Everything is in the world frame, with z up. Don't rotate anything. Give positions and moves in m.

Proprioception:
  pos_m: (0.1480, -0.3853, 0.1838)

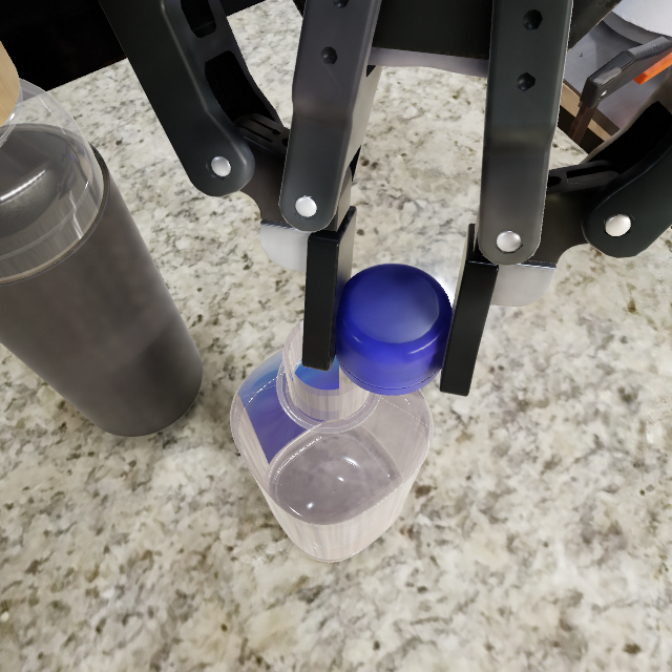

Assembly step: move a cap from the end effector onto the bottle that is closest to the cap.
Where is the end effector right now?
(0.1480, -0.3853, 0.1838)
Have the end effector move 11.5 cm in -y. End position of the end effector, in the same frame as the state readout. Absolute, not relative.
(0.1480, -0.5003, 0.1838)
